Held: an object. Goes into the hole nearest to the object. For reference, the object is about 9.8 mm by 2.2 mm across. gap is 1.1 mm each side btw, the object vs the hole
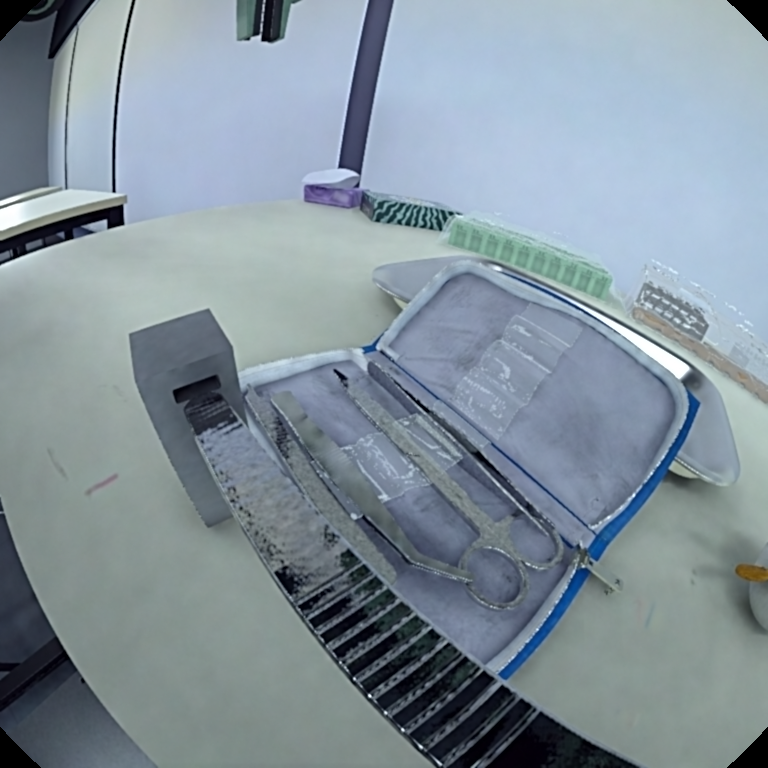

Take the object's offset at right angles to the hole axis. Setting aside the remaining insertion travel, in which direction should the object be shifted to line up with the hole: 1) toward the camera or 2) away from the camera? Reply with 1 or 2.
1
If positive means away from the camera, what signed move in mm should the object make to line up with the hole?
-2.4 mm
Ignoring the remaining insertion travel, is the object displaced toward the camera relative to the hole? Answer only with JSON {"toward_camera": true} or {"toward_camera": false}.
{"toward_camera": false}
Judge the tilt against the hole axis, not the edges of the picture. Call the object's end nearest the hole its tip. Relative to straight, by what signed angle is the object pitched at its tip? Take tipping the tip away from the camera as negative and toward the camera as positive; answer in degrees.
-18°
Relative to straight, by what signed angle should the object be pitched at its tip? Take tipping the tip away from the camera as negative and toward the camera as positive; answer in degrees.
+18°
